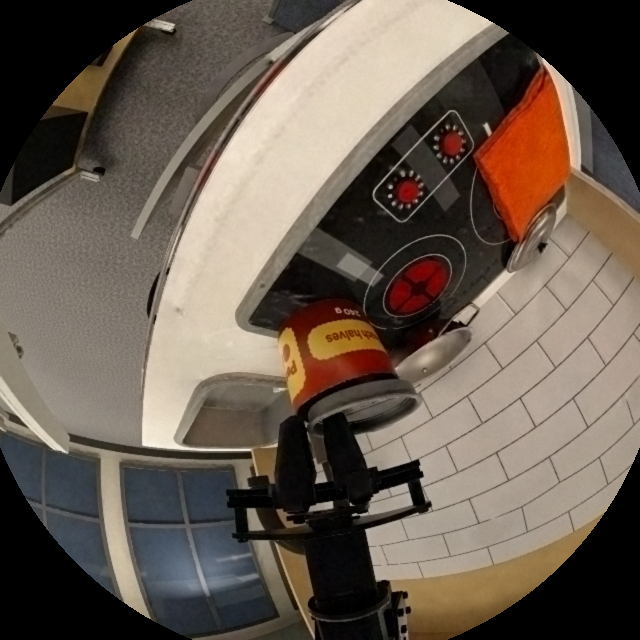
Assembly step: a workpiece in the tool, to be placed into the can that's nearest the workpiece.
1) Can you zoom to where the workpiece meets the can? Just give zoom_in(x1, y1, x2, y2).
zoom_in(270, 290, 460, 480)
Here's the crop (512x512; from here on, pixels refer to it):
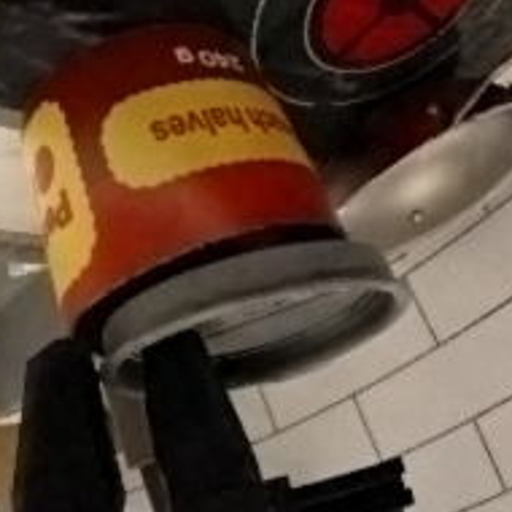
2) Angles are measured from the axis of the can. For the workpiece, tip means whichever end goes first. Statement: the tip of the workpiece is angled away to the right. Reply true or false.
true
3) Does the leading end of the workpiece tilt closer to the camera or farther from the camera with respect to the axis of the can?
Farther
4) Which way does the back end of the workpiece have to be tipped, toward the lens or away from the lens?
Away from the lens
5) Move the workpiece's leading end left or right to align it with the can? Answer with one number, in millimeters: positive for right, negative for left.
-6
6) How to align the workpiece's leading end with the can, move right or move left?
Left
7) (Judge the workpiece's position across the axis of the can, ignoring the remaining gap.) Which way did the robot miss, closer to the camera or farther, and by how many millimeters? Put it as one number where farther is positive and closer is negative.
-3 mm
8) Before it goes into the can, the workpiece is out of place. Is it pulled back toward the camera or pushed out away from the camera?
Pulled back
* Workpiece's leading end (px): (247, 307)
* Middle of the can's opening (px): (213, 300)
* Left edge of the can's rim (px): (79, 348)
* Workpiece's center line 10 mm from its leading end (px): (259, 351)
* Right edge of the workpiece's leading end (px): (386, 264)
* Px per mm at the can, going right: 4.6
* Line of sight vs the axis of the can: 72.4°
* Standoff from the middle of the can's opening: 5 mm
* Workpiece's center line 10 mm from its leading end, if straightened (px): (265, 349)
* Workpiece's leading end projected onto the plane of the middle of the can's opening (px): (239, 285)
